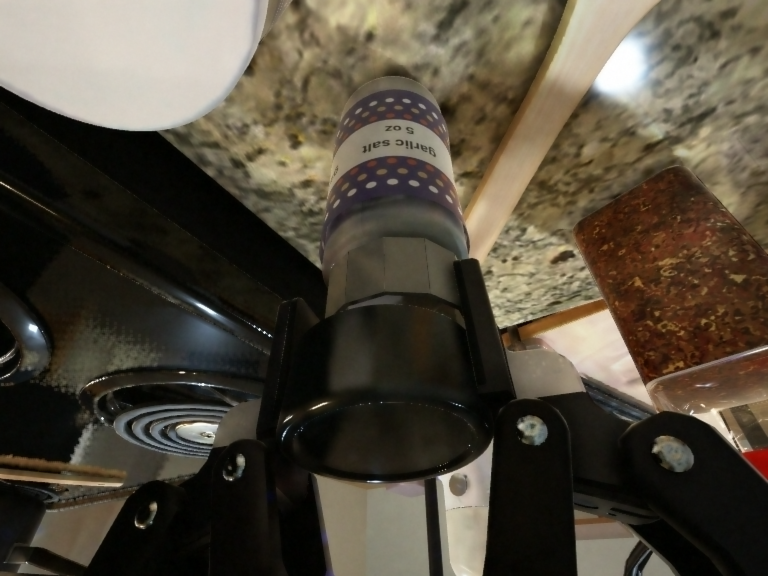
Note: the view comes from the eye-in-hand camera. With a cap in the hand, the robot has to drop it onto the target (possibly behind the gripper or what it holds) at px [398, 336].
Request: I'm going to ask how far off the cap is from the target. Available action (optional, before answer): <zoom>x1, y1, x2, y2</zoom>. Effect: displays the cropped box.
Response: <zoom>200, 190, 530, 520</zoom>
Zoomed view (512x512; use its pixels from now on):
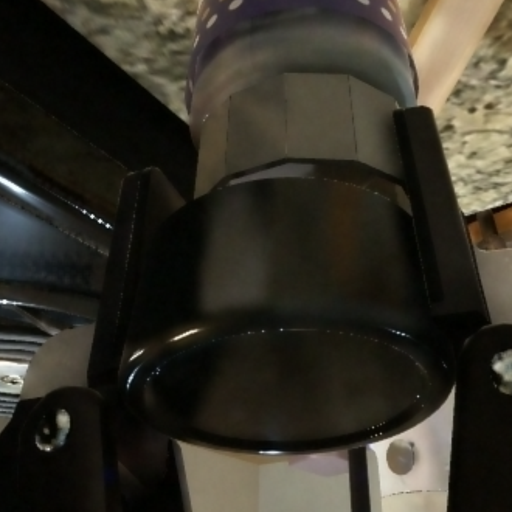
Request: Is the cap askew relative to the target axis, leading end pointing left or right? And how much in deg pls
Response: right, 1 degree
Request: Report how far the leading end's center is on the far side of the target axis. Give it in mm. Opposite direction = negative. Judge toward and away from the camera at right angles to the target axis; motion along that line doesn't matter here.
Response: -1
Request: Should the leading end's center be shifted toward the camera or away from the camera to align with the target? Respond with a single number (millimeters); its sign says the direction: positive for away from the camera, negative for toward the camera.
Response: 1
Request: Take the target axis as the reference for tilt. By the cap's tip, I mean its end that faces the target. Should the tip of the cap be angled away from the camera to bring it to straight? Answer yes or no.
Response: no
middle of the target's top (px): (308, 227)
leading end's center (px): (290, 267)
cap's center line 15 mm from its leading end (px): (289, 357)
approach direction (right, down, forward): [-0.01, -0.78, 0.62]
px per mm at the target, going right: 5.9
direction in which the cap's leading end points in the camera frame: [0.01, -0.70, 0.72]
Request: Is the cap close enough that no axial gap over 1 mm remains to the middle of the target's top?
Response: no
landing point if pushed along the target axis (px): (289, 226)
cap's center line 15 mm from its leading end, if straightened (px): (291, 362)
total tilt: 7 degrees
